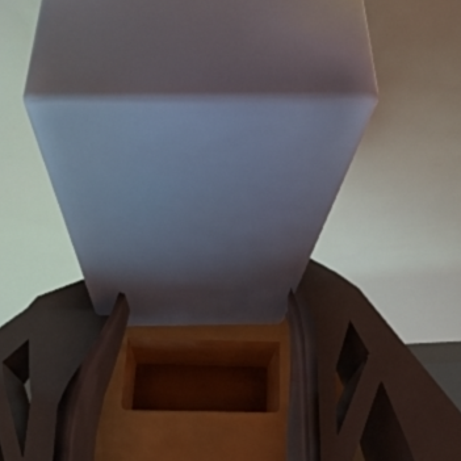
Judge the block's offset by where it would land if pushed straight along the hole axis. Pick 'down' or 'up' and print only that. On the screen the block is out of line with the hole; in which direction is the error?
up
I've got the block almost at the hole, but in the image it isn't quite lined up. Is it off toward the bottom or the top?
top
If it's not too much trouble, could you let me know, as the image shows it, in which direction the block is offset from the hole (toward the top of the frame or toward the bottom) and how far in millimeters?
Toward the top of the frame, 8.3 mm
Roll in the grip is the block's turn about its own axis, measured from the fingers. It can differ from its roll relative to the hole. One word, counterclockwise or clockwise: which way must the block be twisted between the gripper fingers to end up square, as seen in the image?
clockwise
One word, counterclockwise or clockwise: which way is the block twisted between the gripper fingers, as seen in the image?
counterclockwise
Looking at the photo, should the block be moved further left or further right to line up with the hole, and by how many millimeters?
Further right, 2.1 mm
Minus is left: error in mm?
-2.1 mm
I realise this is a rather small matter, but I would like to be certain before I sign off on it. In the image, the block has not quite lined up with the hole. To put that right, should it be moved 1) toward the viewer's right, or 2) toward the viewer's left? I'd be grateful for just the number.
1
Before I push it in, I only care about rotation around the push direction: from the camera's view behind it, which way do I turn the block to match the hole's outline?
Clockwise
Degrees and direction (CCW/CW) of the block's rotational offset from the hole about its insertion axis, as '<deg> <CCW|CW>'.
2 CCW
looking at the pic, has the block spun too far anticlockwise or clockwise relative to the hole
anticlockwise
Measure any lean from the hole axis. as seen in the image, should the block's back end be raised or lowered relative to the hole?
it should be lowered.
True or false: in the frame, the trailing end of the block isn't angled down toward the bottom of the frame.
True
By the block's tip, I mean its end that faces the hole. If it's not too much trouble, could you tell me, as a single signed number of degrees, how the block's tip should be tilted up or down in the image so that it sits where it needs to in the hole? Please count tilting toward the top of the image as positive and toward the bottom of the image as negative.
+4°
